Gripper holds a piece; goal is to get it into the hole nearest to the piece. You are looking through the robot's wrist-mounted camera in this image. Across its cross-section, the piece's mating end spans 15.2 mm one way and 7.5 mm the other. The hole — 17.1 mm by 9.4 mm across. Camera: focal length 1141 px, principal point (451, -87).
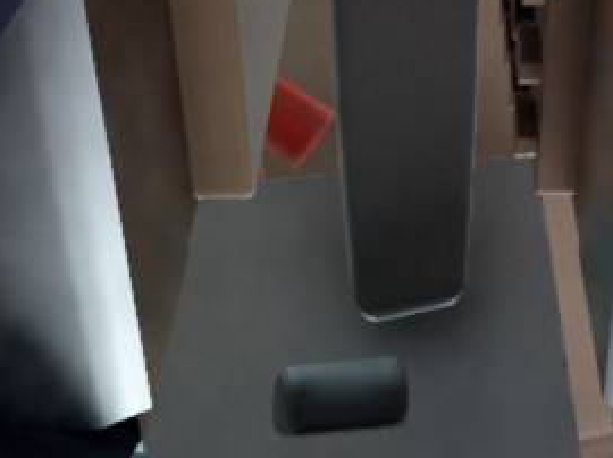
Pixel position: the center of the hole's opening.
(340, 395)

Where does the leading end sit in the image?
(408, 294)

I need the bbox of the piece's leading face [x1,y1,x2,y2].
[355, 266, 460, 323]

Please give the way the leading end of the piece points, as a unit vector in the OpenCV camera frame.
[-0.02, 0.79, 0.62]

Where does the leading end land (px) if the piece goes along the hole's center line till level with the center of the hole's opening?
(410, 306)

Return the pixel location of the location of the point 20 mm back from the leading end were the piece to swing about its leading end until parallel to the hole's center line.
(391, 198)

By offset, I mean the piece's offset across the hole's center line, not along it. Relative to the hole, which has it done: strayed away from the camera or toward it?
away

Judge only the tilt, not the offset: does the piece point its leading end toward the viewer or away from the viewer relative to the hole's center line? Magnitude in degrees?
away, 2.1°

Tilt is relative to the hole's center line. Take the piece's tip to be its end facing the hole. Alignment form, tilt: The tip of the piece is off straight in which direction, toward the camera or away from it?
The tip is off straight by 2.1° away from the camera.

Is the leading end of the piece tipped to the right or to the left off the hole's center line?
left

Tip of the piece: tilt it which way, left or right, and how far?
5.2° to the right

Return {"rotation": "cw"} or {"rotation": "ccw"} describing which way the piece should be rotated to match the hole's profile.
{"rotation": "cw"}

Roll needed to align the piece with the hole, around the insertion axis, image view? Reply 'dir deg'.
cw 10.5
